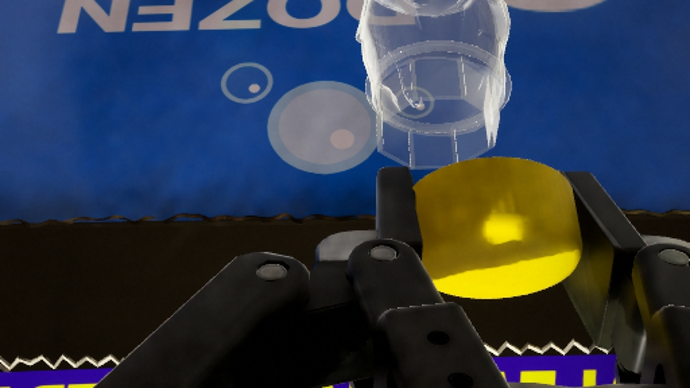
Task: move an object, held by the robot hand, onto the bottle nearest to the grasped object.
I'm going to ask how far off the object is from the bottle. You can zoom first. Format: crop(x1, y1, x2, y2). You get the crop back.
crop(310, 8, 690, 388)
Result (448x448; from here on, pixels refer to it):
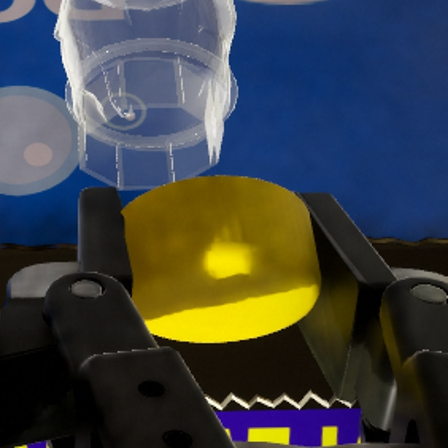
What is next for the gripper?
Shift the object 10 mm left and 5 mm farther from the camera. Then guide it straight on.
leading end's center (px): (209, 228)
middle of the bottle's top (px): (149, 149)
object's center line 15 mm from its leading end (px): (218, 302)
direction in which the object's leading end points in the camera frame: [0.00, -0.85, 0.53]
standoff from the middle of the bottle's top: 23 mm
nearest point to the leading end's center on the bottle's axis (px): (157, 247)
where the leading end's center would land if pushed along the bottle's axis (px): (197, 128)
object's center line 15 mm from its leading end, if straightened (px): (218, 302)
